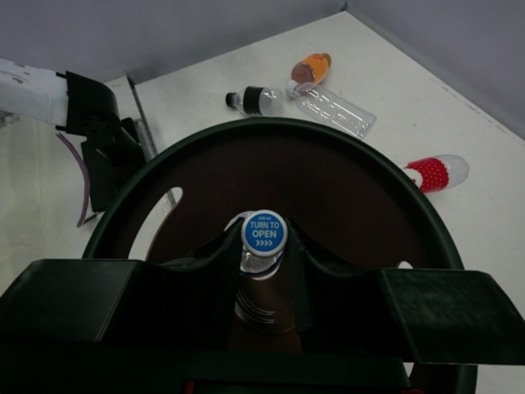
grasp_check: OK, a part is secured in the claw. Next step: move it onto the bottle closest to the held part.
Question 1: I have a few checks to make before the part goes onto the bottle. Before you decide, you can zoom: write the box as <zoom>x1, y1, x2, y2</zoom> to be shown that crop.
<zoom>200, 170, 330, 300</zoom>
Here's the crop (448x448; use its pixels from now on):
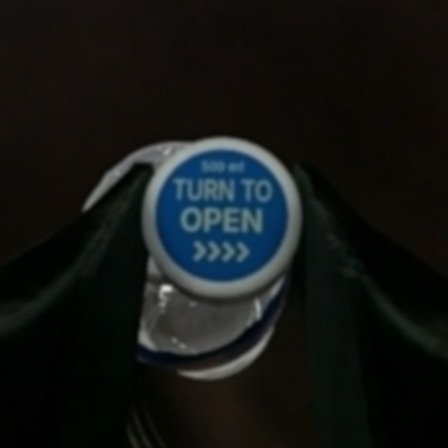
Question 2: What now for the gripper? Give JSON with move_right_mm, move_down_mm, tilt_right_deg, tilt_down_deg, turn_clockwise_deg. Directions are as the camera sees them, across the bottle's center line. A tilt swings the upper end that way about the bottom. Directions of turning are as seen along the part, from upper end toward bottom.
{"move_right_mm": -13.3, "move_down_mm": -7.0, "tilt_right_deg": -1, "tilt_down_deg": -3, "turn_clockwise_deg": 0}
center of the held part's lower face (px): (223, 227)
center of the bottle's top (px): (162, 200)
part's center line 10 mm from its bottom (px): (222, 218)
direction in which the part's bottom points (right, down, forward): [0.03, 0.36, 0.93]
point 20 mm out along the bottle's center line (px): (150, 172)
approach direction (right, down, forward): [0.04, 0.41, 0.91]
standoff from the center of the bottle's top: 4.6 mm
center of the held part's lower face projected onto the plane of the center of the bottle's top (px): (223, 232)
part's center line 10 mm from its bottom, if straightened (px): (221, 215)
